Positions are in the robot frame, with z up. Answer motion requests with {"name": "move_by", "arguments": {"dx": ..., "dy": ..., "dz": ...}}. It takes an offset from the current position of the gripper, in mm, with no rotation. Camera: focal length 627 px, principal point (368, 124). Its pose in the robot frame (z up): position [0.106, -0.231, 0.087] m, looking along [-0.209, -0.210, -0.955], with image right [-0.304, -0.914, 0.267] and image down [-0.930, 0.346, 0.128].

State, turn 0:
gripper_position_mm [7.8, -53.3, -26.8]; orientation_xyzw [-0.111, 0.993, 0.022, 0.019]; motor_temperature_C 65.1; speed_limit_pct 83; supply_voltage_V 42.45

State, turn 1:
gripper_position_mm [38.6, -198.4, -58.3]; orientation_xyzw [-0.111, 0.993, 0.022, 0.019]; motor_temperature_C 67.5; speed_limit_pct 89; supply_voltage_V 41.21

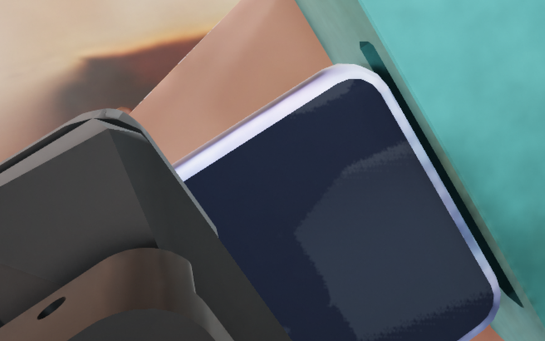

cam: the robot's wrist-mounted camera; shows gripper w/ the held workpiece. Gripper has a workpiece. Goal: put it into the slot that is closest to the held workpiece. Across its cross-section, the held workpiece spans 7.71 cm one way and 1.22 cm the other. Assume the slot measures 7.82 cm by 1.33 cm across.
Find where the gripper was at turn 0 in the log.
[7.8, -53.3, -26.8]
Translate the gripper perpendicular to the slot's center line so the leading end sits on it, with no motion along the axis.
{"name": "move_by", "arguments": {"dx": 0.2, "dy": 0.1, "dz": 0.0}}
